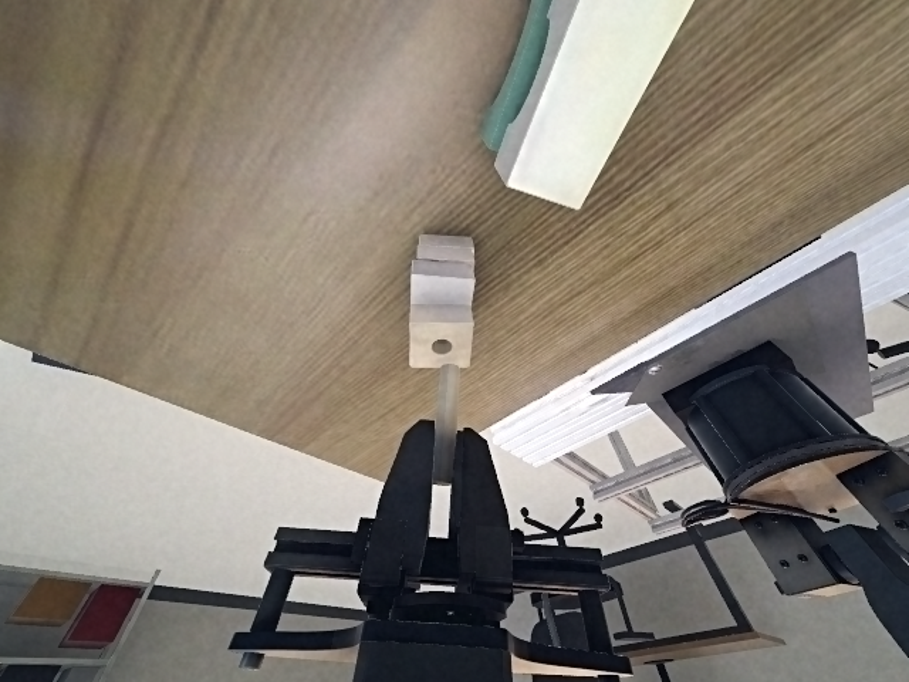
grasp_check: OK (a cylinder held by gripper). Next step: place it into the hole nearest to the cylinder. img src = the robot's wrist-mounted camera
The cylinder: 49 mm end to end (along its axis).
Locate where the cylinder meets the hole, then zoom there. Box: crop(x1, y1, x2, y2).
crop(370, 310, 520, 460)
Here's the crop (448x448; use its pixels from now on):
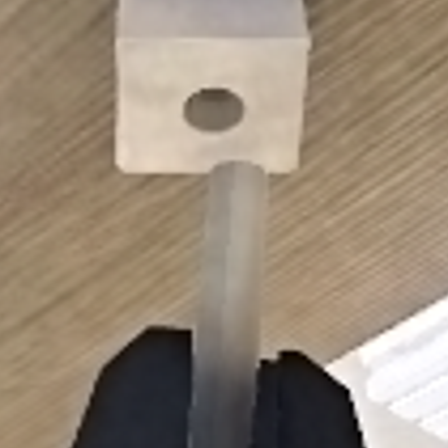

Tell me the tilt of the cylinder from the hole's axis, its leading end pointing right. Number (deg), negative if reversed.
7.1

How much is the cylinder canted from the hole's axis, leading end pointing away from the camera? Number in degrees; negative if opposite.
-16.3

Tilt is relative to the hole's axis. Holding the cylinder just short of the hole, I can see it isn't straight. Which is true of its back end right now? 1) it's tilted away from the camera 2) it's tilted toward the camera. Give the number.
1
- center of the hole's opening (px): [213, 111]
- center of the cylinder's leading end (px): [239, 174]
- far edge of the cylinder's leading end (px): [241, 187]
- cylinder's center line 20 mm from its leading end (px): [230, 299]
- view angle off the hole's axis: 42.4 degrees
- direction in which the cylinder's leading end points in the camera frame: [0.06, -0.84, 0.53]
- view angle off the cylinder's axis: 62.5 degrees
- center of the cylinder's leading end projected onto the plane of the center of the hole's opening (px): [235, 115]
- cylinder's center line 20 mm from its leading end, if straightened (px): [247, 278]
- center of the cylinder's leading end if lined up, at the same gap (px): [216, 170]
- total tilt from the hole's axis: 17.7 degrees
